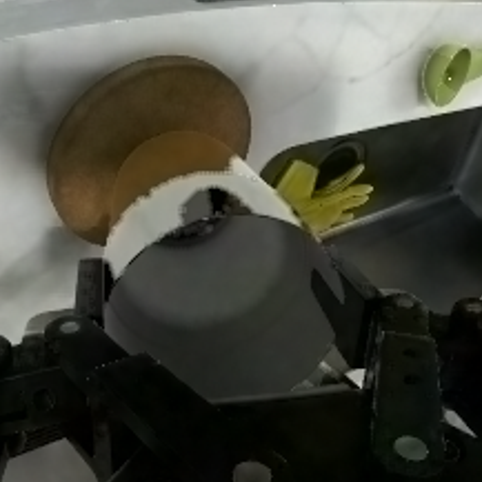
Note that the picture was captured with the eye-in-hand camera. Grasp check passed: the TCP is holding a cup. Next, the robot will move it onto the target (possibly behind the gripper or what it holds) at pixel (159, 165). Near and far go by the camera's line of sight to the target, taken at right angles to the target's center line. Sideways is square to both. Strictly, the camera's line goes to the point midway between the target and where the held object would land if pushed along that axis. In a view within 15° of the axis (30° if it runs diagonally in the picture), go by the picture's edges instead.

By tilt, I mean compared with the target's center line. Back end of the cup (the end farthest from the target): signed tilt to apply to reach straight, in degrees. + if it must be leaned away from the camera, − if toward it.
25°

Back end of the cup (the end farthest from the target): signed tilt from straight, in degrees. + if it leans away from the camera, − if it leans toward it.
-25°

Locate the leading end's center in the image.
(178, 189)

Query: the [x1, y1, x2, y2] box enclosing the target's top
[52, 65, 252, 249]

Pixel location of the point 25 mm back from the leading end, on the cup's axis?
(187, 213)

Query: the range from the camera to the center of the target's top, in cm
24.5 cm

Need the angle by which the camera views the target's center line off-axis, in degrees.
45°

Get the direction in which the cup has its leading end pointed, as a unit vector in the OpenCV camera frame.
[-0.04, -0.47, 0.88]

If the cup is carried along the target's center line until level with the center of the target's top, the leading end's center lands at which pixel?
(159, 165)
